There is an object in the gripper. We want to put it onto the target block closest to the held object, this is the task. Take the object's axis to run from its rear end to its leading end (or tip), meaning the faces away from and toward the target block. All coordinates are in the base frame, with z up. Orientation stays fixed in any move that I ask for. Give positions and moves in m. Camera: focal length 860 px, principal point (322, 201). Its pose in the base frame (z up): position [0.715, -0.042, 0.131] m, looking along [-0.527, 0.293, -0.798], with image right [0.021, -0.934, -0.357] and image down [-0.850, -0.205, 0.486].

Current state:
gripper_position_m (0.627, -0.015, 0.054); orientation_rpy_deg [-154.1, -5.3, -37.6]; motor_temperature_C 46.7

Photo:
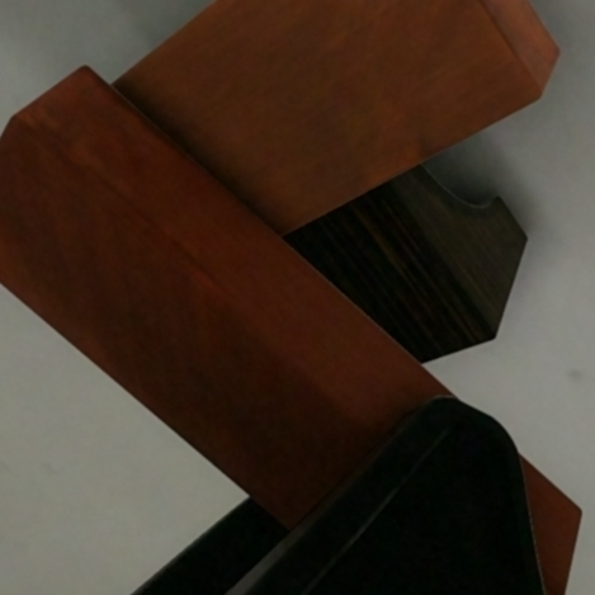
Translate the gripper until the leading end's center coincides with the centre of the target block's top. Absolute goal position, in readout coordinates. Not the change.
(0.627, -0.020, 0.039)
